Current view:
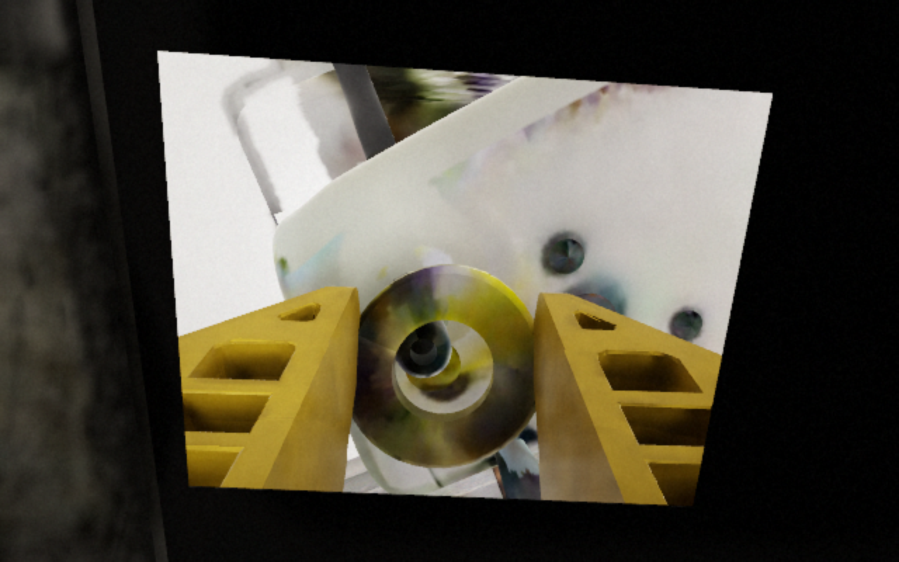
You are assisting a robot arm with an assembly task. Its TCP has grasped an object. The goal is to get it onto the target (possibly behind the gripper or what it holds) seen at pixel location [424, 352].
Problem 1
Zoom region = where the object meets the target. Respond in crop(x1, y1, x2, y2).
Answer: crop(260, 212, 610, 562)
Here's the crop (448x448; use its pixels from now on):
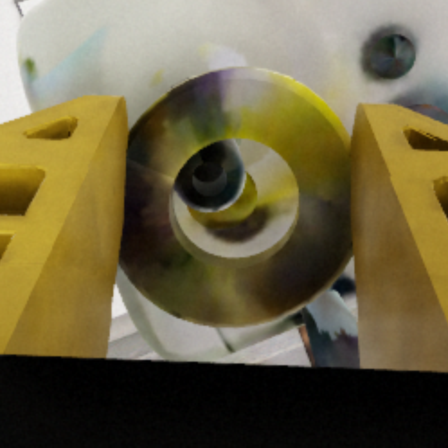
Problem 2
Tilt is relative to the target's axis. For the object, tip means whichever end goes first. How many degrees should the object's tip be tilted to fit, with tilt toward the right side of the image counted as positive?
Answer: -4.9°
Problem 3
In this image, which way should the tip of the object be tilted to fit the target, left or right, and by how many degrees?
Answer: Left, 4.9 degrees
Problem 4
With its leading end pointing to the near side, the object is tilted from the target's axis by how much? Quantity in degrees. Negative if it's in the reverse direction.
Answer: -9.4
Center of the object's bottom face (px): (233, 194)
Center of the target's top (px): (210, 179)
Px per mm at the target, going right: 6.7
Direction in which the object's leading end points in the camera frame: [0.01, -0.11, 0.99]
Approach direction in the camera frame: [-0.11, -0.25, 0.96]
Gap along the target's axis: 7.6 mm
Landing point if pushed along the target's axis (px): (227, 175)
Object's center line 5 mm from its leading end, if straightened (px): (236, 207)
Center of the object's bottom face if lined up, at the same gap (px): (214, 197)
